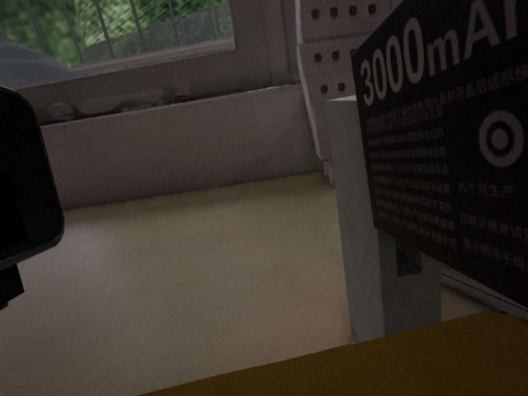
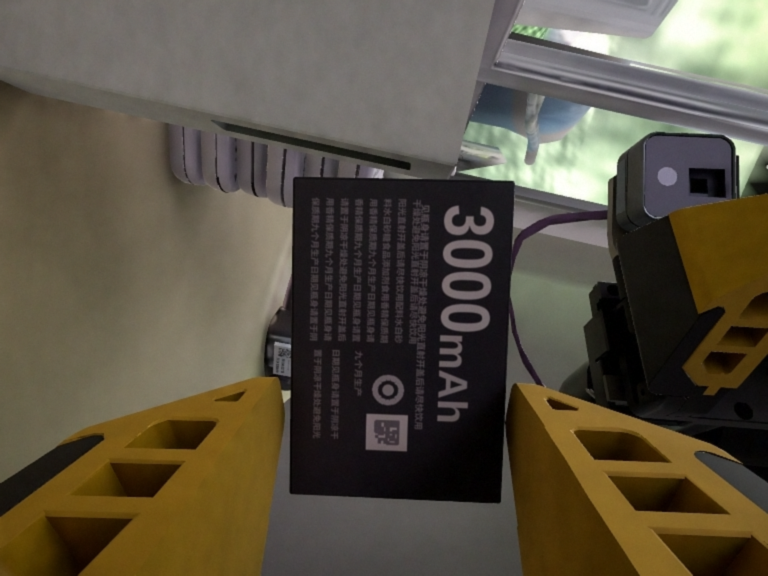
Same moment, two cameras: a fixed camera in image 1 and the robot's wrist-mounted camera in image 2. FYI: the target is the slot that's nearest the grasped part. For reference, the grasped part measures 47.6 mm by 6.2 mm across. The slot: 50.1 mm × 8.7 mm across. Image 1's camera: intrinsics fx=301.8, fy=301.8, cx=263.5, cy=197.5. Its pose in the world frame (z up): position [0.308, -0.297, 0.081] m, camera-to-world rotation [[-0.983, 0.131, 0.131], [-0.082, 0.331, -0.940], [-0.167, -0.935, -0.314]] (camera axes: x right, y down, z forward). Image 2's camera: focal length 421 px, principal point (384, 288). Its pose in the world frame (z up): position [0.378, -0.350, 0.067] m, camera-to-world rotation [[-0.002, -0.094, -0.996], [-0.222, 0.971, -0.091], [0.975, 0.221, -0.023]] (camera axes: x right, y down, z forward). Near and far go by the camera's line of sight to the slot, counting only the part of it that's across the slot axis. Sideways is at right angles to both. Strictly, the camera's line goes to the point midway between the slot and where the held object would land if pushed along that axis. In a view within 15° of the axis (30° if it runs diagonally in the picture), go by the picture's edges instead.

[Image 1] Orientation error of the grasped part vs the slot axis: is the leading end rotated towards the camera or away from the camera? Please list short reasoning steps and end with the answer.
Leading end at (372, 142)
30 mm back along its center line: (440, 131)
If it were straight, that would be at (443, 164)
The difference has a component of 17.6 px towards the camera
At about 4.96 px/mm, that's 17.6 / 4.96 = 3.5 mm
Its back end leans asin(3.5 / 30) = 7° that way, so its leading end points away from the camera
So: away

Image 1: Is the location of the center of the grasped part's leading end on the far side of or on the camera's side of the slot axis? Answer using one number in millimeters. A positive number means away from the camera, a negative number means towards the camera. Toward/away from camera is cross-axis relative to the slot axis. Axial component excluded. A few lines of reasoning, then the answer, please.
Image 1: leading end at (372, 142), slot at (407, 208)
Image 2: leading end at (403, 180), slot at (312, 145)
Let g be the gap along the axis, d the offset away from image 1's camera, and s the offset downward in image 1
s ≈ -12.6 mm
In image 1 it looks -17.3 mm out along the axis: 0.59 g + 0.81 d + 0.08 s = -17.3
In image 2 it looks 2.0 mm out along the axis: 0.98 g + 0.19 d - 0.07 s = 2.0
Solving: g = 5.9 mm, d = -24.4 mm
So: -24.4

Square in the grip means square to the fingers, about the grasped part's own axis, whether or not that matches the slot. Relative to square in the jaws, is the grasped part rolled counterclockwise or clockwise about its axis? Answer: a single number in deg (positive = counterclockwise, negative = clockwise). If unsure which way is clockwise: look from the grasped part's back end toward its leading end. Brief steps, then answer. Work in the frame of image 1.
Across its leading end, its midline runs from (360, 52) to (383, 226)
Square in the fingers, that would run from (361, 52) to (383, 226)
So it's rolled about 0°
So: 0

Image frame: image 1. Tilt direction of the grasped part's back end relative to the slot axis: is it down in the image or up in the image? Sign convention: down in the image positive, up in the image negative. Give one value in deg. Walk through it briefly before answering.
Leading end at (372, 142)
30 mm back along its center line: (440, 131)
If it were straight, that would be at (443, 164)
The difference has a component of 27.9 px up in the image
At about 6.02 px/mm, that's 27.9 / 6.02 = 4.6 mm
Its back end leans asin(4.6 / 30) = 9° that way, so its leading end points down in the image
So: -9

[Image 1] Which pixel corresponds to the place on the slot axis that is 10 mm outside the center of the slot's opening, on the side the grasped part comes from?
(426, 220)

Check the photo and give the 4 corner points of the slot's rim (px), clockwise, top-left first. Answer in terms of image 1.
(390, 132), (419, 127), (421, 272), (397, 277)

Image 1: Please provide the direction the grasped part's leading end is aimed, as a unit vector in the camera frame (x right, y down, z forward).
[-0.04, -0.12, 0.99]

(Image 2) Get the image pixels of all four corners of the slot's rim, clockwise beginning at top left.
(208, 119), (410, 162), (410, 170), (224, 130)

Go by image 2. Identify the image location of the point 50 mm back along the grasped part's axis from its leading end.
(396, 403)

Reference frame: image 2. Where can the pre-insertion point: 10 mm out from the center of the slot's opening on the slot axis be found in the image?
(304, 185)

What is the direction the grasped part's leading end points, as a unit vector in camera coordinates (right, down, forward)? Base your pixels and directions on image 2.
[0.03, -1.00, -0.06]

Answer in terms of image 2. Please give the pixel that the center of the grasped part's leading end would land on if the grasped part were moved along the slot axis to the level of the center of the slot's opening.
(408, 153)

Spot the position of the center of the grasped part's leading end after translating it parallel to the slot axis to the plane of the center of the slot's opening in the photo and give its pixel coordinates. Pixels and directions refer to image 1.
(364, 139)

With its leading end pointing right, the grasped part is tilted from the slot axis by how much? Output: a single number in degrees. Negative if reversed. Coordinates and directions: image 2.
-11

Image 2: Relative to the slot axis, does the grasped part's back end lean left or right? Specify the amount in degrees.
right, 11°

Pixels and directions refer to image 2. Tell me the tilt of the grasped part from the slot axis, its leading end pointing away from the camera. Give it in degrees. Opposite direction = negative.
2

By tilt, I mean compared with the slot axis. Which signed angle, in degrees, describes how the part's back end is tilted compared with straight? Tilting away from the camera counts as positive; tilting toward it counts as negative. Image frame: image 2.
-2°
